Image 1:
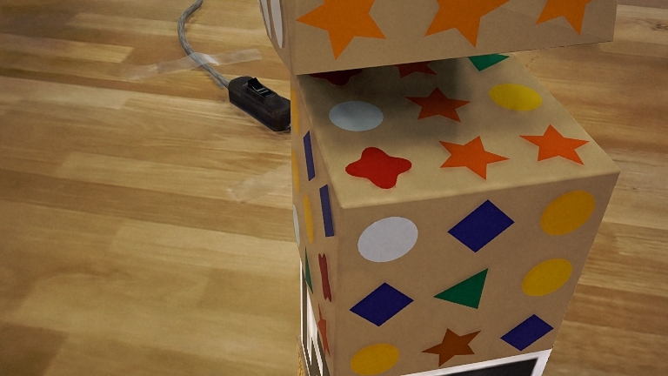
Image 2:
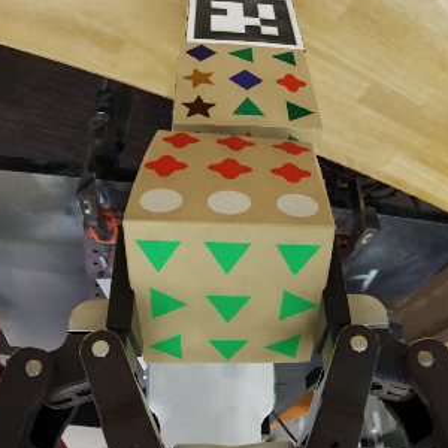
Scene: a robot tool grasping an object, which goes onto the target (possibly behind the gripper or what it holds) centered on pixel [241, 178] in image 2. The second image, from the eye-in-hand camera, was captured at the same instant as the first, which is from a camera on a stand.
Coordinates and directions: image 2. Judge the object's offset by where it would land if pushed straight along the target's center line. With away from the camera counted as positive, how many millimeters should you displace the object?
3.6 mm

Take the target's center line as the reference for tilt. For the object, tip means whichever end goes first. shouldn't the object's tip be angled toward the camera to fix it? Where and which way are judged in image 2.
yes

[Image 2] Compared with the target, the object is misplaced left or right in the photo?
Left
